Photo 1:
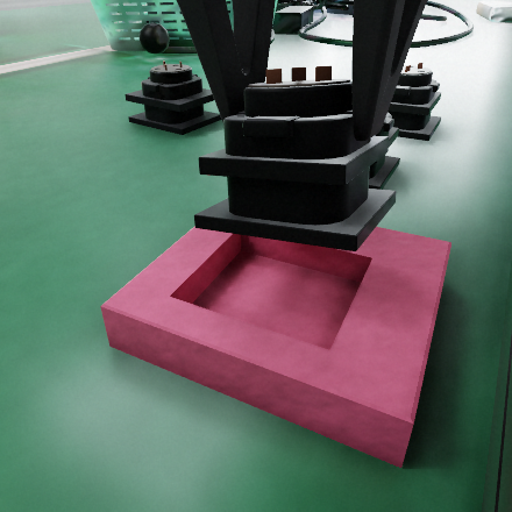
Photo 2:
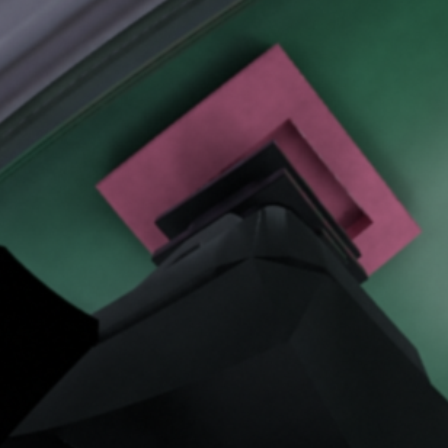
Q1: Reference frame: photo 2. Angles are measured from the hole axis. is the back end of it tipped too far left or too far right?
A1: left
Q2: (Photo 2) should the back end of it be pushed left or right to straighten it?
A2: right
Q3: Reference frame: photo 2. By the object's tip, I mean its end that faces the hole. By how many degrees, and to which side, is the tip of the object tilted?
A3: 6° to the right
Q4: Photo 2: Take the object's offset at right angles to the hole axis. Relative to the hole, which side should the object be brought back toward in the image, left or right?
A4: Right
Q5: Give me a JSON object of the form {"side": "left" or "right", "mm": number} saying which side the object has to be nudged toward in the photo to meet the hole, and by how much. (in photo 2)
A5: {"side": "right", "mm": 8}
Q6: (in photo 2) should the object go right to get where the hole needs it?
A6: yes
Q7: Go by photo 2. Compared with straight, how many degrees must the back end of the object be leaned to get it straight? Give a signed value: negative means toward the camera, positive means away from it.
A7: -9°
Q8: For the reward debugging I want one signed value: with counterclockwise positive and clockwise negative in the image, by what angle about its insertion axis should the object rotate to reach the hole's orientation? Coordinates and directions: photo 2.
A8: 2°
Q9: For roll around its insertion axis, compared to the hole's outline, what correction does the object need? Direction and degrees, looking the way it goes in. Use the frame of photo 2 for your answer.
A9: Counterclockwise 2°
